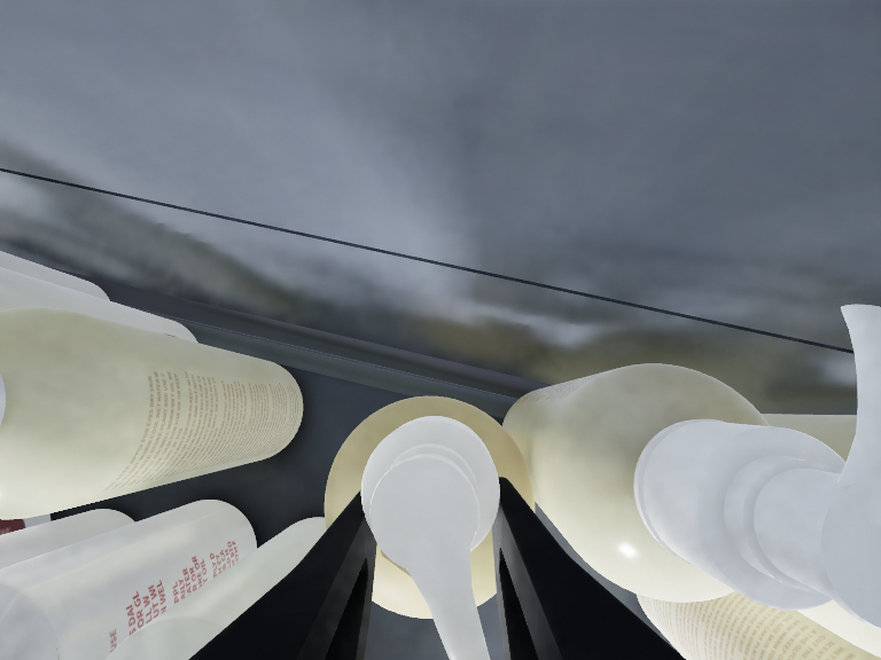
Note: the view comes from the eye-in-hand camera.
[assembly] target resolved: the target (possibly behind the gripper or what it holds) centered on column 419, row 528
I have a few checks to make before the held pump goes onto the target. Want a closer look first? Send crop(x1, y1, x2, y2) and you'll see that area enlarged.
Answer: crop(240, 270, 630, 660)
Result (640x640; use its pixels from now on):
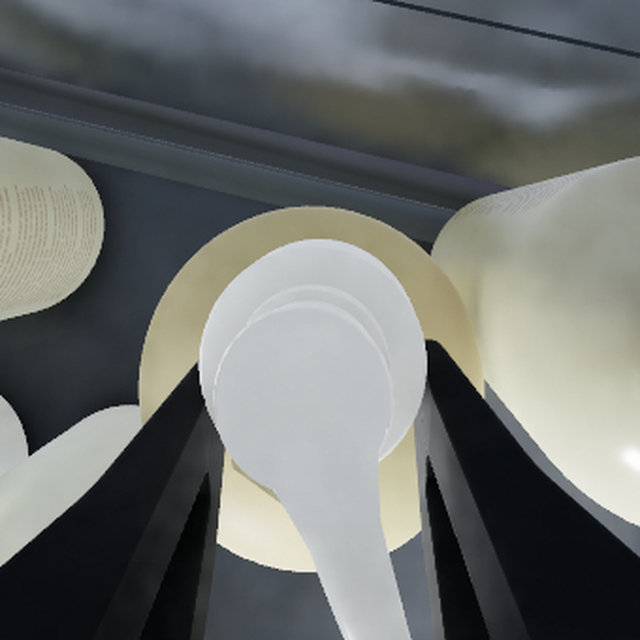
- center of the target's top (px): (295, 424)
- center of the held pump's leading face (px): (319, 338)
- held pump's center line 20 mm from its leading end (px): (312, 363)
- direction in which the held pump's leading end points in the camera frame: [0.03, 0.16, 0.99]
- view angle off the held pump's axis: 9°
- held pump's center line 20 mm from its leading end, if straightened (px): (309, 360)
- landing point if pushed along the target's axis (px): (322, 329)
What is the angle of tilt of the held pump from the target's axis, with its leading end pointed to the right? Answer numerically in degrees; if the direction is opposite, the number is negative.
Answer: -1
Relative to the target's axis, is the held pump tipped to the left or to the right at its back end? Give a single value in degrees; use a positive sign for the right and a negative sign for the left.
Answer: 1
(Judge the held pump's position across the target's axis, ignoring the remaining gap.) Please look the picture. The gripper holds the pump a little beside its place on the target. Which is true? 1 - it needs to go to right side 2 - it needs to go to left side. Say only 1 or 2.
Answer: 2
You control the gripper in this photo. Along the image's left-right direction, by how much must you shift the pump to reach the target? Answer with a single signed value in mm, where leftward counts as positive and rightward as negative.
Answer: +4.5 mm
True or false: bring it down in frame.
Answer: True
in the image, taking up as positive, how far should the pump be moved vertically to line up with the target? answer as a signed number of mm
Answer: -14.8 mm
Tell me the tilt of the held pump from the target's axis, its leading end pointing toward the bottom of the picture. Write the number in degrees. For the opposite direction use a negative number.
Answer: -1
